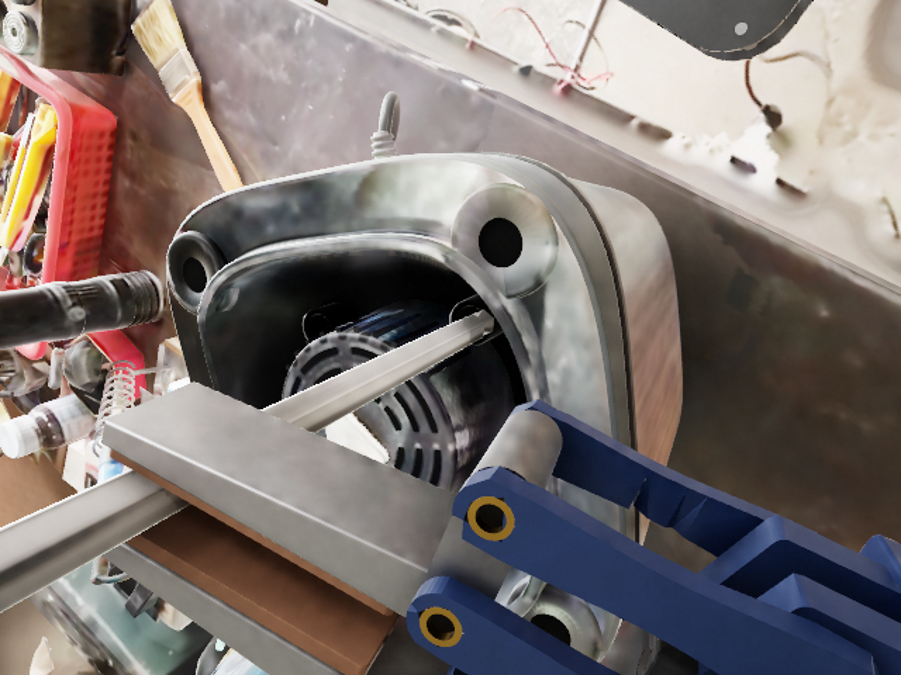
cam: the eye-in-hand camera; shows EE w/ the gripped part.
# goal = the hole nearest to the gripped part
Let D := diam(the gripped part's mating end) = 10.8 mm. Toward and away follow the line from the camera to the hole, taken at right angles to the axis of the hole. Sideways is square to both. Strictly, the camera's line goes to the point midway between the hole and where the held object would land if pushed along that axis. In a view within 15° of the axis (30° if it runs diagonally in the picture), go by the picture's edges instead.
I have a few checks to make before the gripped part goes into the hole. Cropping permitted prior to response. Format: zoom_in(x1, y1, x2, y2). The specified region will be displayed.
zoom_in(380, 230, 530, 380)
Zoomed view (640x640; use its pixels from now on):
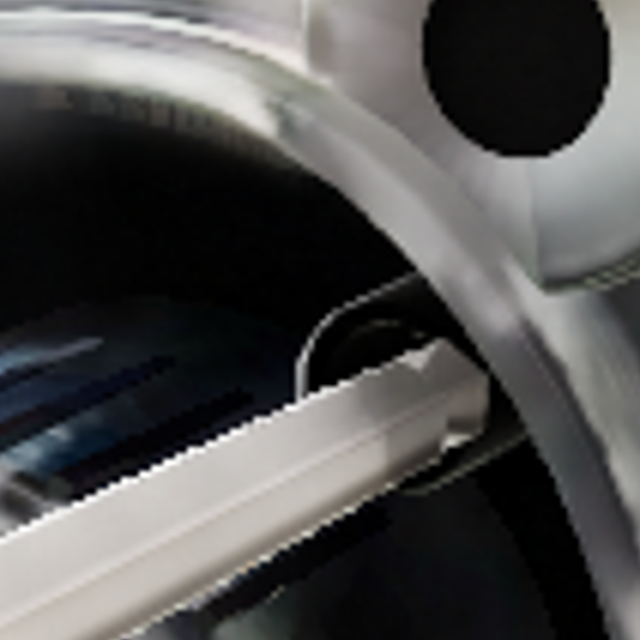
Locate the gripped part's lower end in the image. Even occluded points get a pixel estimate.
(452, 389)
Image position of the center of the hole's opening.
(386, 398)
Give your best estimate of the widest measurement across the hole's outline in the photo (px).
154
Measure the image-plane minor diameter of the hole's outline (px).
132
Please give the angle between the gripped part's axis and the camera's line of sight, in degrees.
21.6
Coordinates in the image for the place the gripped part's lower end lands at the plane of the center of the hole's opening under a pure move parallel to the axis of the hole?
(460, 385)
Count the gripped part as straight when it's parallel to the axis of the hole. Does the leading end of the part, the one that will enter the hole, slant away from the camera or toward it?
away
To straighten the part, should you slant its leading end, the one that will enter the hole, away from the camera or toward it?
toward
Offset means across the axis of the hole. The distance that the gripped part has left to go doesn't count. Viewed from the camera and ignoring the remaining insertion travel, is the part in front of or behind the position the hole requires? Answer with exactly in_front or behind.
in_front
